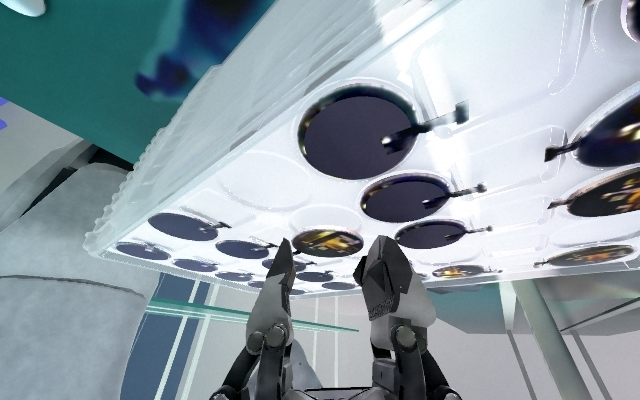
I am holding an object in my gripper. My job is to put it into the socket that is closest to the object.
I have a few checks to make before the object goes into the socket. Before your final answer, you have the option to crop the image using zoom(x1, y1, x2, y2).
zoom(260, 180, 400, 320)
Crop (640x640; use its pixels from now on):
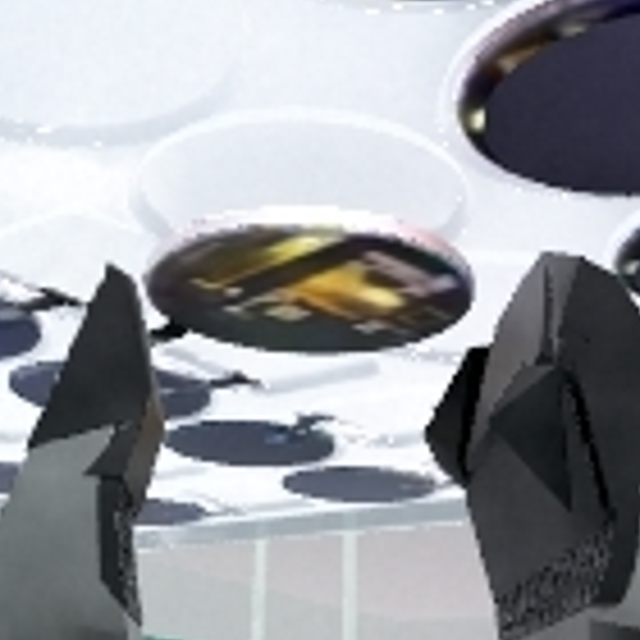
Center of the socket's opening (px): [300, 211]
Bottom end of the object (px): [308, 279]
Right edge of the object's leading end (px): [471, 285]
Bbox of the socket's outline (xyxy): [132, 121, 472, 277]
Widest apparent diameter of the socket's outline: 340 px
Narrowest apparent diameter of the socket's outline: 155 px
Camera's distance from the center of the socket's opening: 14.5 cm
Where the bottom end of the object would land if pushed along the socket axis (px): [309, 214]
